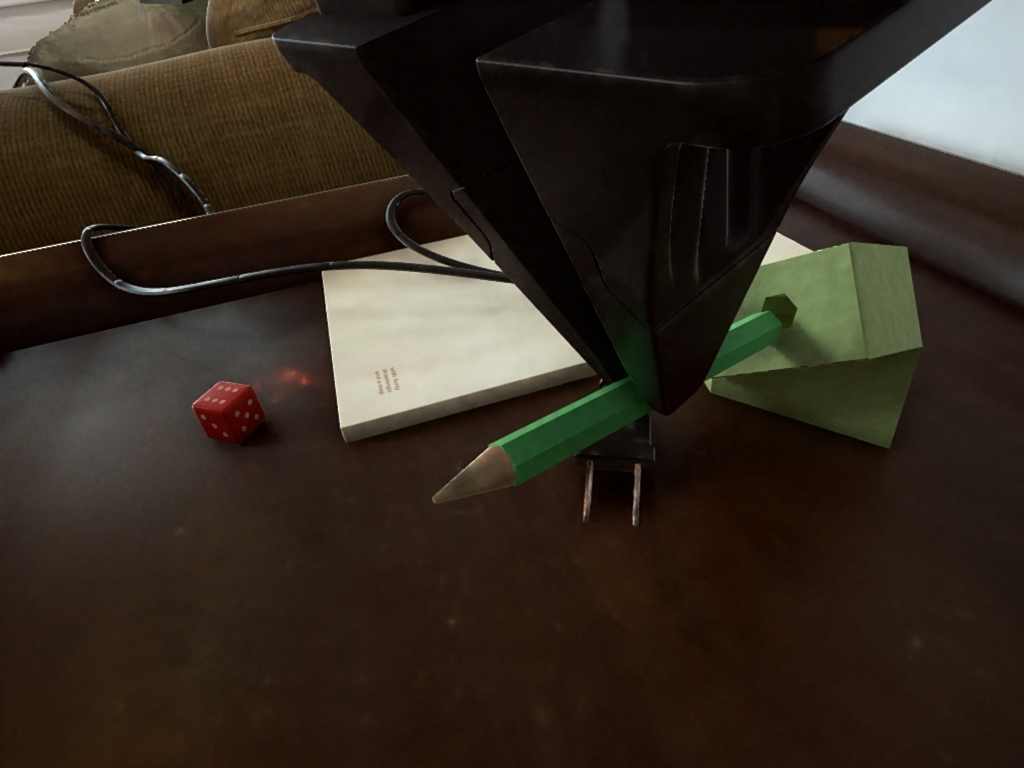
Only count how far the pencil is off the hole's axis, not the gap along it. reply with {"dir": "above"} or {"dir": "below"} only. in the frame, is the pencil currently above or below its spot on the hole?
{"dir": "below"}
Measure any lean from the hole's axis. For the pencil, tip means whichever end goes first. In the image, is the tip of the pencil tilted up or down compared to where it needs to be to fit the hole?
up
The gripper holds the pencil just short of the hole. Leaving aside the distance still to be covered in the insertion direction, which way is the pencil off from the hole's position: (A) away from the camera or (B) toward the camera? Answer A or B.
A
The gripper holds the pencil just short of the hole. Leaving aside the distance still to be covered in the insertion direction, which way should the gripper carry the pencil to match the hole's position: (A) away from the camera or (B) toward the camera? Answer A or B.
B
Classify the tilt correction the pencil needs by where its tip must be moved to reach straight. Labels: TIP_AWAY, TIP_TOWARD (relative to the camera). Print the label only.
TIP_AWAY
